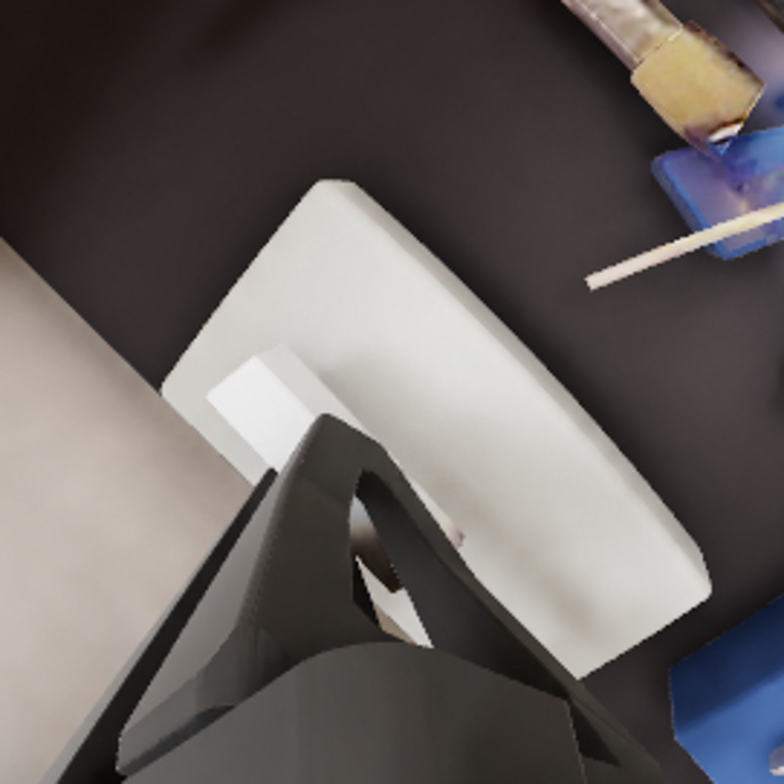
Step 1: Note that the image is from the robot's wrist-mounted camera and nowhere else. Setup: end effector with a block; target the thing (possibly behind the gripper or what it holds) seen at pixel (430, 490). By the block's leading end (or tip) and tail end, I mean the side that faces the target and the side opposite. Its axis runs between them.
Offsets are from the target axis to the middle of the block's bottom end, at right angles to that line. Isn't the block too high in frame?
Yes
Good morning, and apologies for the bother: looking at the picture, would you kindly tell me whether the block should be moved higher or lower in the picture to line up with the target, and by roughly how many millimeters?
Lower, by 14 mm
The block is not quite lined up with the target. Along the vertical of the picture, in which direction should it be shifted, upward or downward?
Downward
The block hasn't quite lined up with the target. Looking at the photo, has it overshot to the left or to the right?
It has overshot to the left.
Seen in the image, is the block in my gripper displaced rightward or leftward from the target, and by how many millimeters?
Leftward, 14 mm
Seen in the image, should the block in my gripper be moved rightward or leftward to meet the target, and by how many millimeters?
Rightward, 14 mm
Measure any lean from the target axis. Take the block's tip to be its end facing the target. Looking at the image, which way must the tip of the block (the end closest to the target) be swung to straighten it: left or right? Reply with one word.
left
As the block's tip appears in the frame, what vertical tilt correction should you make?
Tip tilted up
